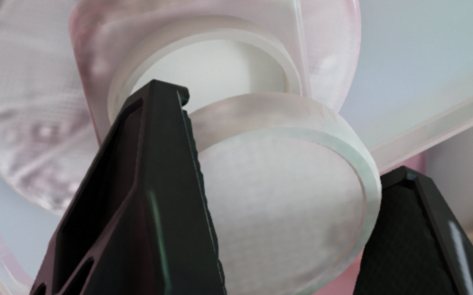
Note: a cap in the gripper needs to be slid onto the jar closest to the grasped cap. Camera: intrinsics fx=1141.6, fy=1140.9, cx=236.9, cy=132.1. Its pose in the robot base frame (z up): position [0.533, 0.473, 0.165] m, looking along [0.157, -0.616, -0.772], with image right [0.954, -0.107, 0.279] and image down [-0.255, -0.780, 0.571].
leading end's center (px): (247, 194)
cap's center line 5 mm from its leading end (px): (259, 218)

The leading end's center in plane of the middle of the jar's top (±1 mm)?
no
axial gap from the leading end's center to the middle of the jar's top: 15.8 mm
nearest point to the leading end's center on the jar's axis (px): (244, 181)
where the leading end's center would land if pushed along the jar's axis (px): (213, 122)

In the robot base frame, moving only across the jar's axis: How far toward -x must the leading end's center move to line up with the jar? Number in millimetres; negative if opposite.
0.2

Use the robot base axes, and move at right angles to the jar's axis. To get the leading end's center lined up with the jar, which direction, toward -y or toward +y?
+y

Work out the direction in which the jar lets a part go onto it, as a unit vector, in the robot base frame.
[0.00, 0.00, -1.00]

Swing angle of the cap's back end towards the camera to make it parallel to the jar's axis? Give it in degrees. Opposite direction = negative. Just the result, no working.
-1

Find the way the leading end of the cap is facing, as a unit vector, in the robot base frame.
[0.00, -0.02, -1.00]

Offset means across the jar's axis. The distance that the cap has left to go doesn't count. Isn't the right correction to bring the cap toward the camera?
Yes

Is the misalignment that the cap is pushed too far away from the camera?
Yes

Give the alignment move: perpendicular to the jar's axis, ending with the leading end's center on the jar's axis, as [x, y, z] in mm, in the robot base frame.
[-0.2, 2.1, 0.0]
